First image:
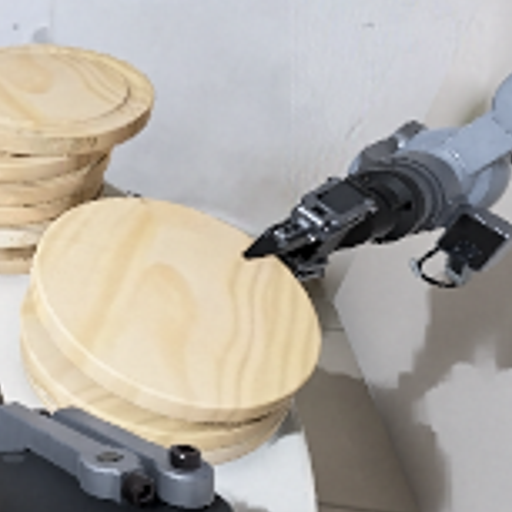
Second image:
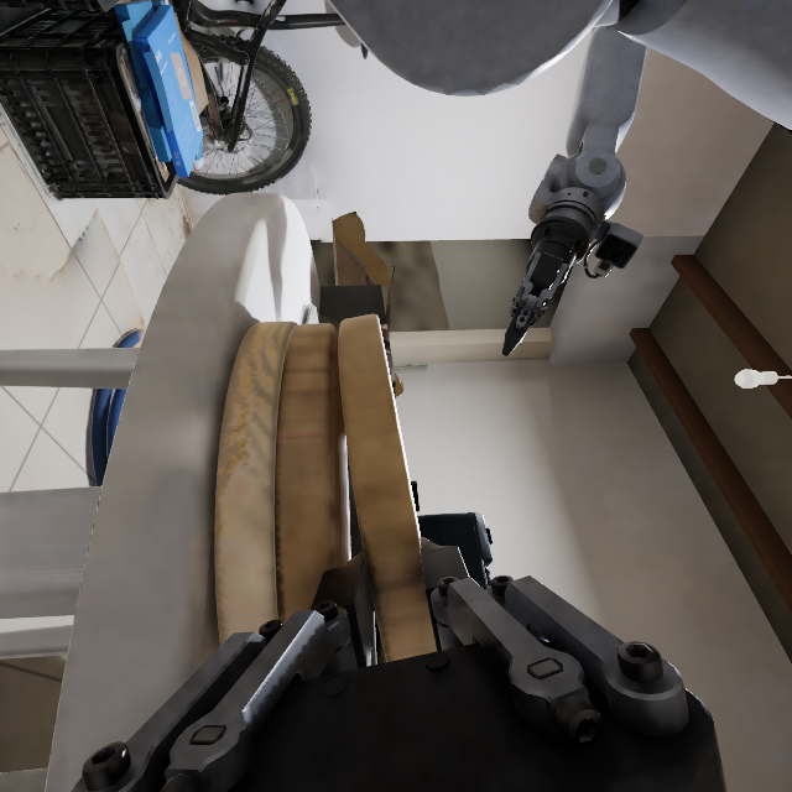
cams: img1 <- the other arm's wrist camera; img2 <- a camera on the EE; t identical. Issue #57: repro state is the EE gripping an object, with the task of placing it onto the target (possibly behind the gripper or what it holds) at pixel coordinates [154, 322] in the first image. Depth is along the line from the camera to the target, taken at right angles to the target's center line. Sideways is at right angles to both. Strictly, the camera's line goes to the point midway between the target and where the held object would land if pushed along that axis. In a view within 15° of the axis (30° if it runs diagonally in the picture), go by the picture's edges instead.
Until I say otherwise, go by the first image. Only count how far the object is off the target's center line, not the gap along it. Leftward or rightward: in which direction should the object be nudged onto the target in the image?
Leftward

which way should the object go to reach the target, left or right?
left

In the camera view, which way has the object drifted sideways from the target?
To the right

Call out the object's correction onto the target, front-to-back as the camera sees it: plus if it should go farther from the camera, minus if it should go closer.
-2.0 mm

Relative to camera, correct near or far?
Near

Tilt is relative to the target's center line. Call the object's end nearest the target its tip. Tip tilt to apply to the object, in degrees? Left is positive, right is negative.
-9°

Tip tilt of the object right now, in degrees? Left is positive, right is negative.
+9°

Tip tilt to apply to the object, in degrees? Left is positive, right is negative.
-9°
